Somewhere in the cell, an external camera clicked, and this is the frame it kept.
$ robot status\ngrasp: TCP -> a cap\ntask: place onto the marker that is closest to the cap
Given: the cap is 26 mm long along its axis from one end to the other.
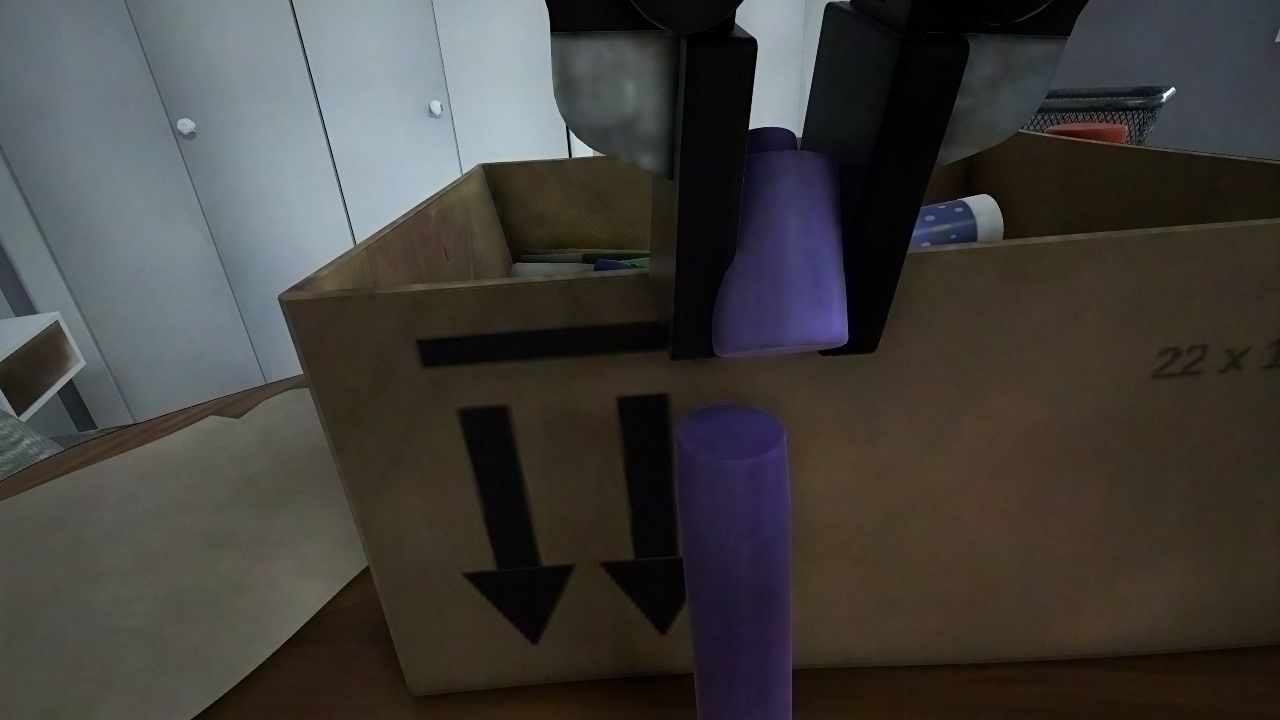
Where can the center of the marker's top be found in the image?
(729, 429)
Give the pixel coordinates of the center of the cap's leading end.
(779, 351)
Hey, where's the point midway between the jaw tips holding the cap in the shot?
(753, 315)
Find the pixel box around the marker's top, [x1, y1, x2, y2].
[674, 403, 785, 460]
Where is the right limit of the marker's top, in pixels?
(786, 430)
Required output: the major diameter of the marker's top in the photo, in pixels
111 px
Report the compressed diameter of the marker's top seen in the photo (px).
57 px
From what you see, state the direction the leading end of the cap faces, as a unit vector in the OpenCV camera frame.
[0.07, 1.00, -0.07]
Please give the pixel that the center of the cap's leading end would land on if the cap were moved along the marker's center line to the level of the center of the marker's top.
(778, 458)
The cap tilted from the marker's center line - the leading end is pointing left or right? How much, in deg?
right, 4°
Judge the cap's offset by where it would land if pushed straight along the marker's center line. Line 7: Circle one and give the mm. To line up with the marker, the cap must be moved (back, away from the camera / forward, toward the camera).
Back, away from the camera, 7 mm
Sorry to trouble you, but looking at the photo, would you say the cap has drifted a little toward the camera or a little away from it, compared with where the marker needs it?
toward
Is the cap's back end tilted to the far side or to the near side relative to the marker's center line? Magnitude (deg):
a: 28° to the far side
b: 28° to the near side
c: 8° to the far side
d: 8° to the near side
a
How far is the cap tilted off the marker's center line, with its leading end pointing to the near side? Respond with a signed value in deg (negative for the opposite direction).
28
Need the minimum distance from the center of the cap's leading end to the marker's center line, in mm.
10 mm
